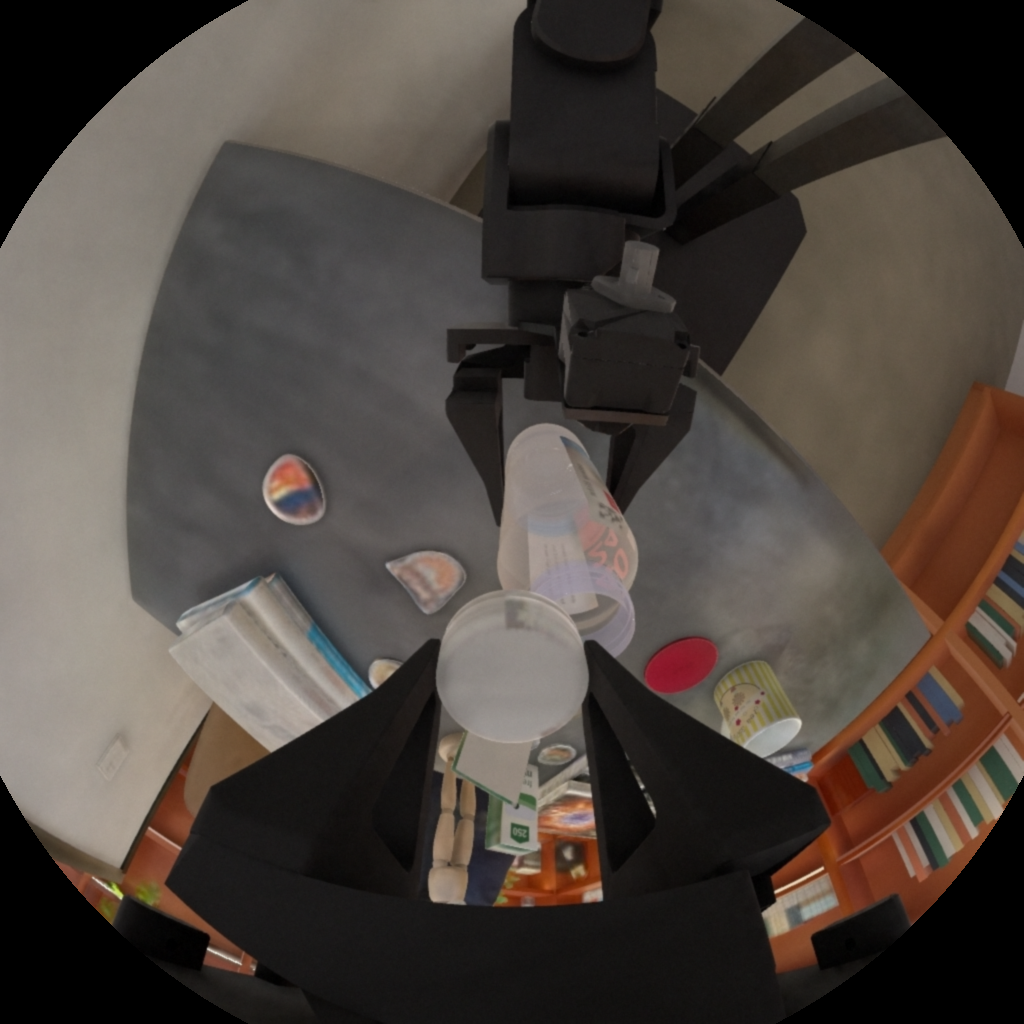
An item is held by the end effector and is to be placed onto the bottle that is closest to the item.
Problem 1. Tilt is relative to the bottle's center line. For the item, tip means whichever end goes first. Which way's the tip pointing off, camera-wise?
Away from the camera.

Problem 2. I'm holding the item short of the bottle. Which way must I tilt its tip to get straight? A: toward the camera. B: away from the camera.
A

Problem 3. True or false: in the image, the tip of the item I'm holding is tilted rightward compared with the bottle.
False

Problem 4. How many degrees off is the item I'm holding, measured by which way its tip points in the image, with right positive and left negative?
-3°

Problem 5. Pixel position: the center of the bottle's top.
(582, 634)

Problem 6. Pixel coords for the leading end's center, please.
(511, 653)

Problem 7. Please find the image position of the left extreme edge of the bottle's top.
(527, 639)

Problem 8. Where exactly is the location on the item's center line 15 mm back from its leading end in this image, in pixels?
(512, 678)

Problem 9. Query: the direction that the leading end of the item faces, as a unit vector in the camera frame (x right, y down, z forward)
[-0.01, -0.11, 0.99]

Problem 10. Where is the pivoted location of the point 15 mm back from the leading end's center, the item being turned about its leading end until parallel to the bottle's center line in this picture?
(510, 691)

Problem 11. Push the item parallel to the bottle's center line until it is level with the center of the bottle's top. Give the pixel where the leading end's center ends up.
(512, 636)

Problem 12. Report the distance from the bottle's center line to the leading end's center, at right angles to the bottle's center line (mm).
22
